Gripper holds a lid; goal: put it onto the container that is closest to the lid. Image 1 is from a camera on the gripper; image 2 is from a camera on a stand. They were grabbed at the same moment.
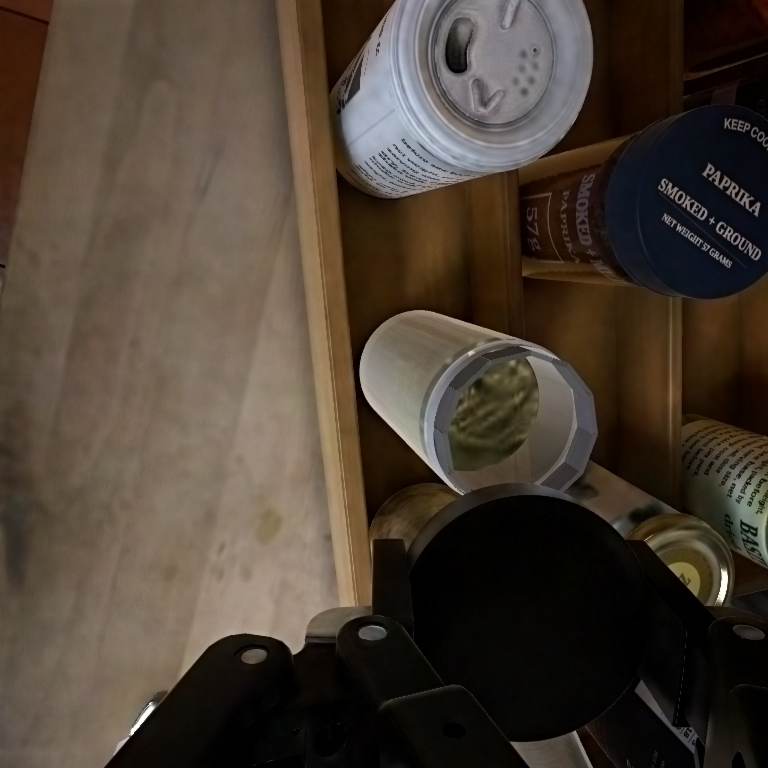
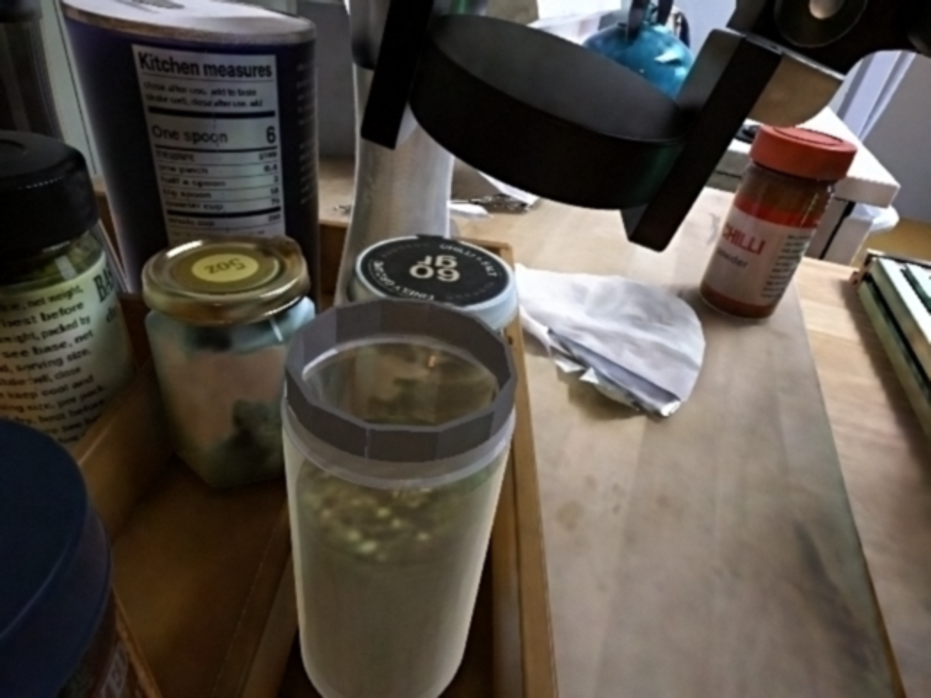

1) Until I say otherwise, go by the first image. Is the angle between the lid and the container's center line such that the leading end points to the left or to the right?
right
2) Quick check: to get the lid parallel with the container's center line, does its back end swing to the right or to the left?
right
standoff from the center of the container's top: 38 mm
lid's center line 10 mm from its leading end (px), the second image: [557, 85]
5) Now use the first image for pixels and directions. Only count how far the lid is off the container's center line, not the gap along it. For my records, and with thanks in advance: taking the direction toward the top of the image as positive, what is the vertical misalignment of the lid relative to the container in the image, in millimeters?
-25 mm
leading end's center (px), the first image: [512, 598]
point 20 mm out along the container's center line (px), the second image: [412, 260]
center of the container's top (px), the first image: [522, 433]
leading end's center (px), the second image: [536, 136]
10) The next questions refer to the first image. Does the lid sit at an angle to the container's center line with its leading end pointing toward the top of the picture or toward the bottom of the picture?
down
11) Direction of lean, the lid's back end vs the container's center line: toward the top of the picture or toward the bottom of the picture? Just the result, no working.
up
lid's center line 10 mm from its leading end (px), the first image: [524, 616]
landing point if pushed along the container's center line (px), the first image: [455, 529]
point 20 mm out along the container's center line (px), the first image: [556, 455]
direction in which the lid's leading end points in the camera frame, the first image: [-0.04, -0.07, 1.00]
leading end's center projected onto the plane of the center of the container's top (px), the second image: [504, 305]
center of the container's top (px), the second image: [405, 353]
